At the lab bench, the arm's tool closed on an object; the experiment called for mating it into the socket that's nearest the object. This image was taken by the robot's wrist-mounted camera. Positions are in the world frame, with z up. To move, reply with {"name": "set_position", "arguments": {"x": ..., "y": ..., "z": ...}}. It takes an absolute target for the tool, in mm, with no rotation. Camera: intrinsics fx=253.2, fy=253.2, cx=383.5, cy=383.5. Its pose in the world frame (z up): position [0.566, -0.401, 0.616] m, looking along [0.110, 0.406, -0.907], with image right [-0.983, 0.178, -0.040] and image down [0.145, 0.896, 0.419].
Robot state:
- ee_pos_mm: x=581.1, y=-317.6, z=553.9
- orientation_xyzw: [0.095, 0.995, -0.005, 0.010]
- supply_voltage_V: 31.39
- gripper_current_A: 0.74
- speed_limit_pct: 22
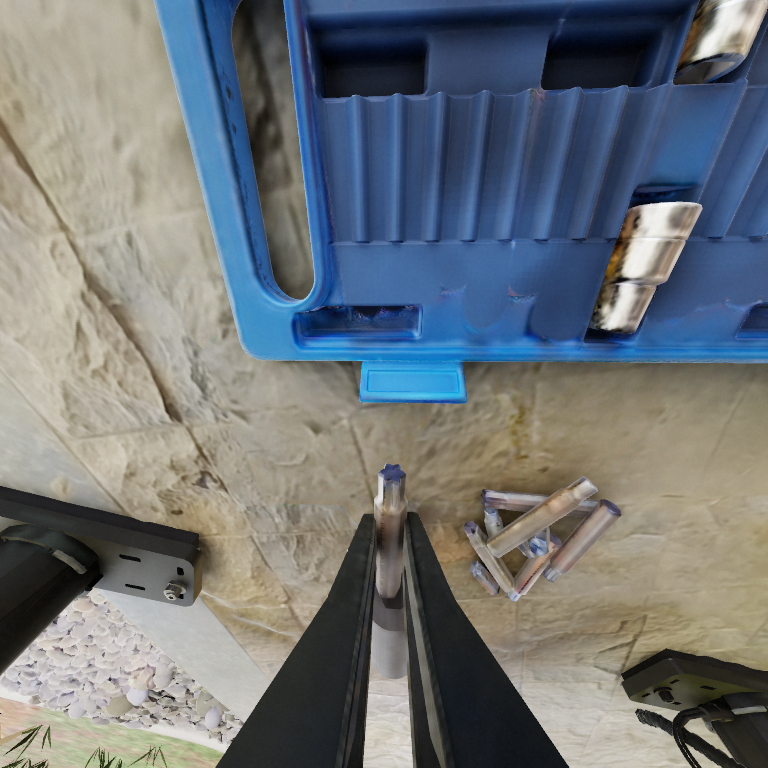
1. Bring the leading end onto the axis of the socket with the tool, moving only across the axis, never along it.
{"name": "set_position", "arguments": {"x": 578.3, "y": -317.1, "z": 555.7}}
